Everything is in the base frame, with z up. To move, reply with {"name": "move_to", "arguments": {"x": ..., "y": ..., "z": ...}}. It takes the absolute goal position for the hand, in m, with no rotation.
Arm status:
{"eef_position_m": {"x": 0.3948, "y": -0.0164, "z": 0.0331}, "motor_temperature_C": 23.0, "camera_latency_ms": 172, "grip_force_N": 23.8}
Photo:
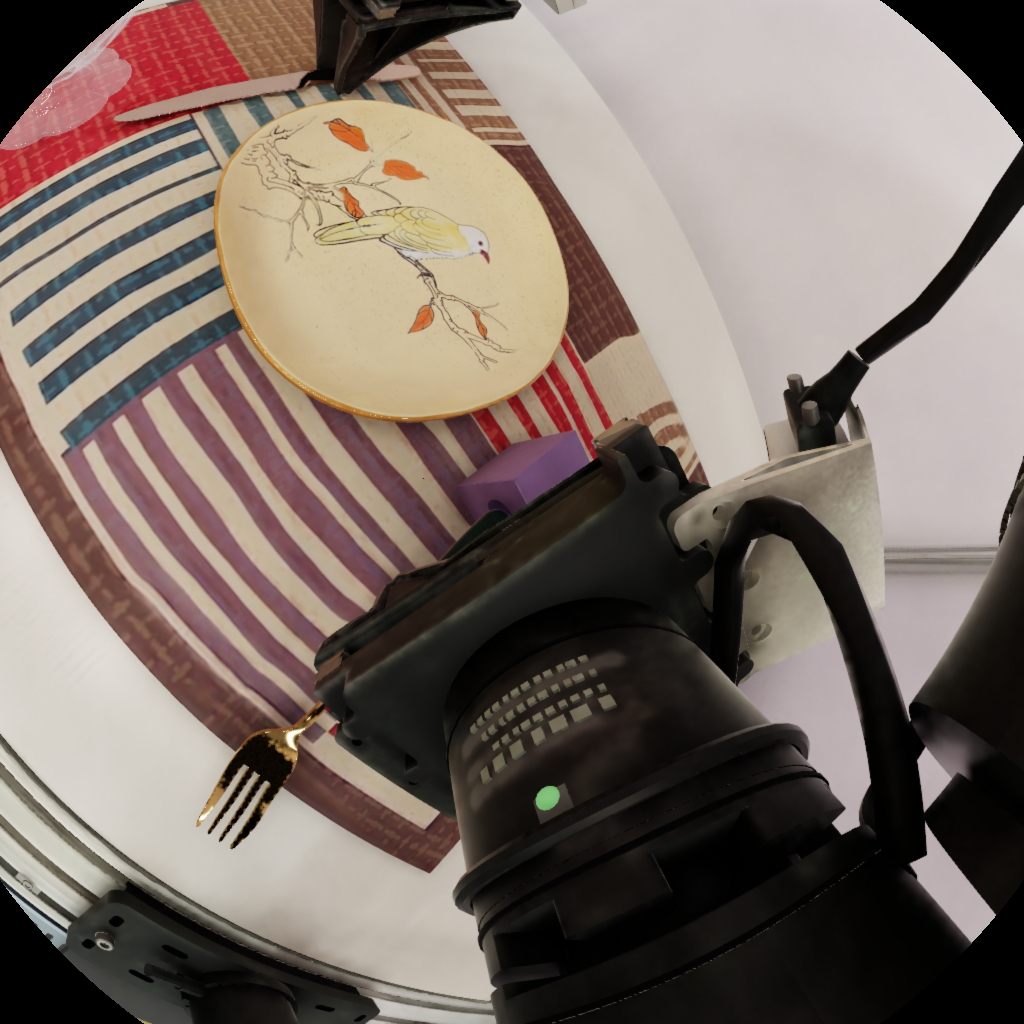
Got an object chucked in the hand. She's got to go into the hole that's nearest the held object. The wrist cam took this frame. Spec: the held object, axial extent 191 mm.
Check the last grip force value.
23.8 N
